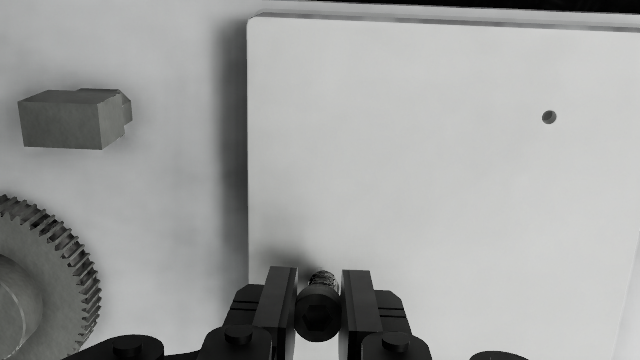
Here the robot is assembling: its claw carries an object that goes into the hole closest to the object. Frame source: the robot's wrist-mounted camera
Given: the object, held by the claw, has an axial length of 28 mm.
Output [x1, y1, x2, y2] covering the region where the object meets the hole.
[220, 210, 370, 360]
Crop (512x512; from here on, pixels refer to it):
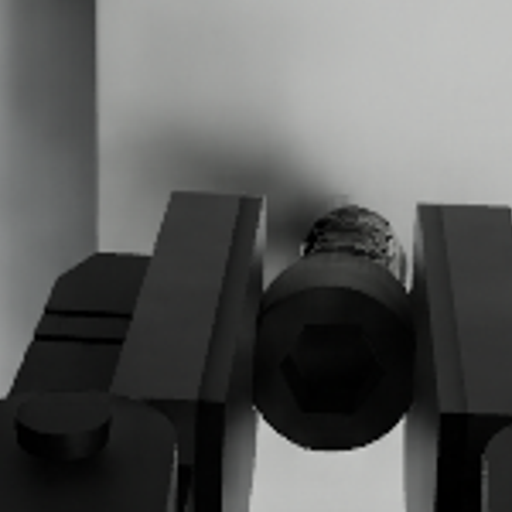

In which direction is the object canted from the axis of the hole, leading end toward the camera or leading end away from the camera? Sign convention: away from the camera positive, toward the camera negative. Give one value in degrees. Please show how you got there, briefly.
Leading end at (352, 251)
20 mm back along its center line: (337, 332)
If it were straight, that would be at (329, 384)
The difference has a component of 49.0 px toward the camera
At about 11.76 px/mm, that's 49.0 / 11.76 = 4.2 mm
Its tail end leans asin(4.2 / 20) = 12° that way, so its leading end points away from the camera
Final answer: 12

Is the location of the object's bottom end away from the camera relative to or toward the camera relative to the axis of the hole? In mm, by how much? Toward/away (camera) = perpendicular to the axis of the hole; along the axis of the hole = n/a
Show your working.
Leading end at (352, 251), hole at (352, 266)
Gap along the axis ≈ 1.1 mm
Pushed straight in, it lands at (353, 245)
Its miss has a component of 21.4 px toward the camera
Scale that way ≈ 10.58 px/mm
Offset = 21.4 / 10.58 = 2.0 mm
Final answer: 2.0 mm toward
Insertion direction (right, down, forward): [0.09, -0.33, 0.94]
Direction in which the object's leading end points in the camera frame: [0.06, -0.13, 0.99]
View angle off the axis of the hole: 30°
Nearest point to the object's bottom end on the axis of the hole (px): (351, 273)
